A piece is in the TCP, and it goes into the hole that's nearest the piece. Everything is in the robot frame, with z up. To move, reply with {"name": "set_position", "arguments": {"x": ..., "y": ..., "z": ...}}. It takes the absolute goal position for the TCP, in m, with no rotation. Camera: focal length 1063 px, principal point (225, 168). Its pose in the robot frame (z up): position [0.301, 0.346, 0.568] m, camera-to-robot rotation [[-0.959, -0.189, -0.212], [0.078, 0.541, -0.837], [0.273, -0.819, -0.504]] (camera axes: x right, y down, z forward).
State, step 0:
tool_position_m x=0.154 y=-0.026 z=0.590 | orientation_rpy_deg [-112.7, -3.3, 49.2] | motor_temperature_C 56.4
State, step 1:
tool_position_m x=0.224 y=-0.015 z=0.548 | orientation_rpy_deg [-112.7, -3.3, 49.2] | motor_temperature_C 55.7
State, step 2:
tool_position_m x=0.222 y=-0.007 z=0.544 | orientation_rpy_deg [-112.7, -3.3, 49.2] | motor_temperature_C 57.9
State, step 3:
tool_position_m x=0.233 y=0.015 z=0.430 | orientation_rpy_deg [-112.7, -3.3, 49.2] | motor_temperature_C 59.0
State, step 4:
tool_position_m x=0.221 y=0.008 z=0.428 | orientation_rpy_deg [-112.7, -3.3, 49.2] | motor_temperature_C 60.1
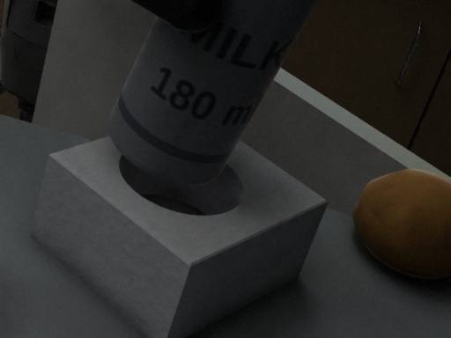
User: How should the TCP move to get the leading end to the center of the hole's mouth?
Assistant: {"name": "set_position", "arguments": {"x": 0.214, "y": 0.020, "z": 0.424}}
